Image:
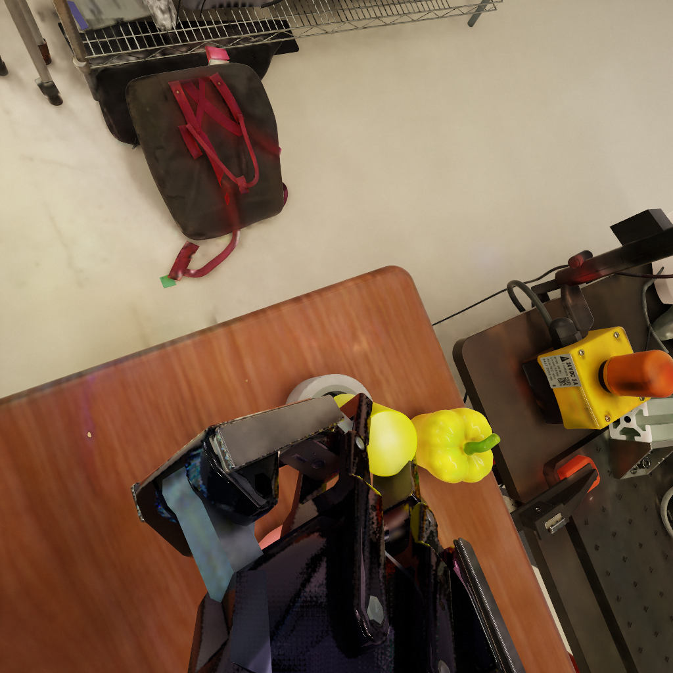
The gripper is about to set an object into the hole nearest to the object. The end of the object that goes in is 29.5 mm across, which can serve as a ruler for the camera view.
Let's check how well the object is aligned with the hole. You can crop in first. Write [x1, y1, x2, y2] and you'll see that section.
[290, 360, 420, 490]
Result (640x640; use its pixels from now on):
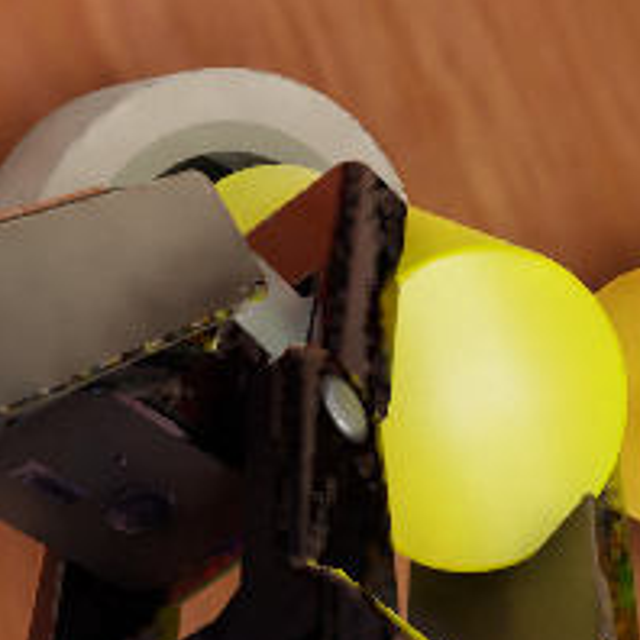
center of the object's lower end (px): (273, 287)
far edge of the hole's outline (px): (345, 296)
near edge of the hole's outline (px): (110, 255)
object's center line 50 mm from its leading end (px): (446, 384)
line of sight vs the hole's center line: 17°
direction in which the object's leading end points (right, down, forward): [-0.30, 0.02, 0.95]
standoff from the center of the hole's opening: 8 mm
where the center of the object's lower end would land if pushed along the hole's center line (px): (254, 283)
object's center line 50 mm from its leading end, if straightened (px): (440, 316)
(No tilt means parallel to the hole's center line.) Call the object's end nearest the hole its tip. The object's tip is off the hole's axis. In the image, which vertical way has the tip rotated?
Up
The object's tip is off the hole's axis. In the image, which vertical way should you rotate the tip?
Down
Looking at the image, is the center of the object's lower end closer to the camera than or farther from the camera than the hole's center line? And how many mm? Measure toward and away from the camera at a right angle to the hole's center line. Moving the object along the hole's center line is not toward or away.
farther, 3 mm
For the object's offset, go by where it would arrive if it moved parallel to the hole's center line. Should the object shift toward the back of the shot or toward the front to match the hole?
Toward the front
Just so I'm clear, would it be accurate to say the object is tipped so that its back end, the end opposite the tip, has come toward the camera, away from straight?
No
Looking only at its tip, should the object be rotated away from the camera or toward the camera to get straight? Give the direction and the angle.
Away from the camera, 2°
